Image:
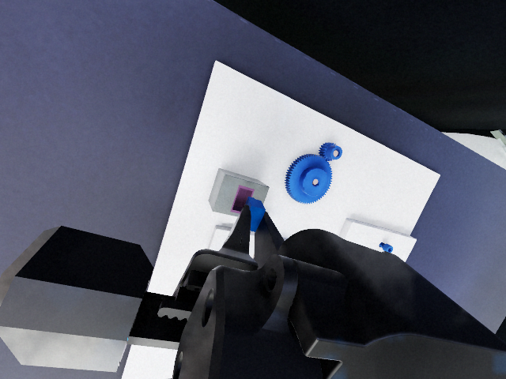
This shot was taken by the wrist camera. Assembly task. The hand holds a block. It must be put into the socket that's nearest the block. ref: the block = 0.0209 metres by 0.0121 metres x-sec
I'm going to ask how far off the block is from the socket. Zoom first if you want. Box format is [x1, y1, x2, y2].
[200, 160, 300, 260]
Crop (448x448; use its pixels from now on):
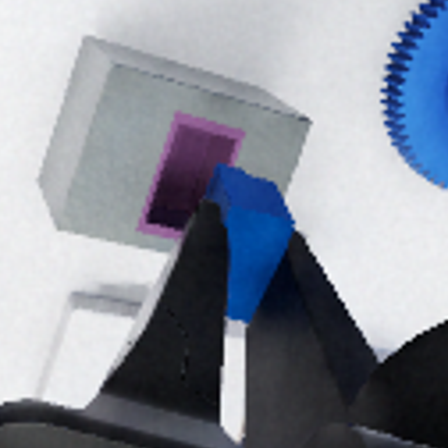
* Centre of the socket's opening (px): (191, 180)
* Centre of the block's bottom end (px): (221, 204)
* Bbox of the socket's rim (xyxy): [144, 122, 238, 236]
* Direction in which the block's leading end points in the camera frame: [-0.16, -0.35, 0.92]
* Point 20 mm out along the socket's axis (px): (219, 212)
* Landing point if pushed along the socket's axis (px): (192, 172)

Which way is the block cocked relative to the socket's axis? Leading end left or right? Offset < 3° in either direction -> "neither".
Right

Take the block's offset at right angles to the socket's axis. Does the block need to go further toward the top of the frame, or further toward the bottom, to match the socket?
Further toward the bottom

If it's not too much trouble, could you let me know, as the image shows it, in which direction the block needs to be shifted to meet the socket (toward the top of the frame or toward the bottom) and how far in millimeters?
Toward the bottom of the frame, 1.9 mm

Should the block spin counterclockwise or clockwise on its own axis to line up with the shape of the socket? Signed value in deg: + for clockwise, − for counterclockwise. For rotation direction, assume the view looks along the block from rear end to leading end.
+2

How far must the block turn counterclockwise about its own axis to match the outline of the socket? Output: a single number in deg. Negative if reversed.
-2

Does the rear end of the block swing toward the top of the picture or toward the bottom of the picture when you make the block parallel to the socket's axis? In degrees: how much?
Up, 4°

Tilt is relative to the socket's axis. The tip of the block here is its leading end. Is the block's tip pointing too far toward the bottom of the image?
No

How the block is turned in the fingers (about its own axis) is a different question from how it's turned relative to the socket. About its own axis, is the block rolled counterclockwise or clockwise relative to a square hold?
Counterclockwise
